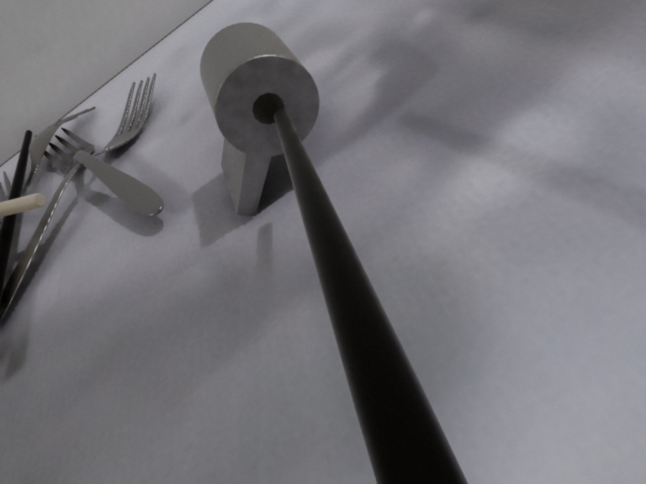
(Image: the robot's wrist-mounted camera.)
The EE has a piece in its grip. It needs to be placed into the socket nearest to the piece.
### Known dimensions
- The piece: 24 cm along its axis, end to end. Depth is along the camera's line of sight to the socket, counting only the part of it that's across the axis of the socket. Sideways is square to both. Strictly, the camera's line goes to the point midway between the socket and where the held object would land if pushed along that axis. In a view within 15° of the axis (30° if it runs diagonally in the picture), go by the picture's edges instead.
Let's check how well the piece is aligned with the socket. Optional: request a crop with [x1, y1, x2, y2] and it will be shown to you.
[220, 70, 330, 180]
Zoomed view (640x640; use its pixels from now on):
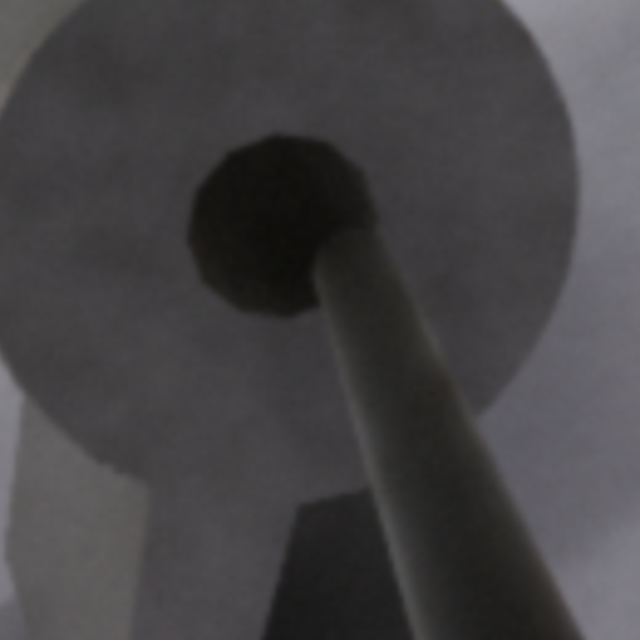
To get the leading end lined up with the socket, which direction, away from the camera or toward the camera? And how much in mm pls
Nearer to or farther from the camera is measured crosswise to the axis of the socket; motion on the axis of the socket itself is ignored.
0.3 mm away
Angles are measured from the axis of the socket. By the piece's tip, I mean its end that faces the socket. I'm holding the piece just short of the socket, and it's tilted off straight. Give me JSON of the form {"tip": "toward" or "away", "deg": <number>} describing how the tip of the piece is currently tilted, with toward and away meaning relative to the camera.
{"tip": "away", "deg": 13.3}
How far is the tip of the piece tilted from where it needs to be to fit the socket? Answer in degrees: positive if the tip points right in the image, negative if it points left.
+2.4°
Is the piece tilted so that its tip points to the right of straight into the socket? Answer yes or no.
yes
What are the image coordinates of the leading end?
[353, 267]
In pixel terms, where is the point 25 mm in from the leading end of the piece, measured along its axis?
[394, 373]
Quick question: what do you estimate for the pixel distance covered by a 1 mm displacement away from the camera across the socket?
16.4
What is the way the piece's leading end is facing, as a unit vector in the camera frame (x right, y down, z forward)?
[-0.14, -0.40, 0.90]
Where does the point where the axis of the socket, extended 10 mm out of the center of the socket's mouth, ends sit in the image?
[321, 294]
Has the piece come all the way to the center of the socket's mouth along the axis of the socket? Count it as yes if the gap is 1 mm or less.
No
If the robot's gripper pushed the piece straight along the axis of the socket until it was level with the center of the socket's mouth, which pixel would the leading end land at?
[314, 202]
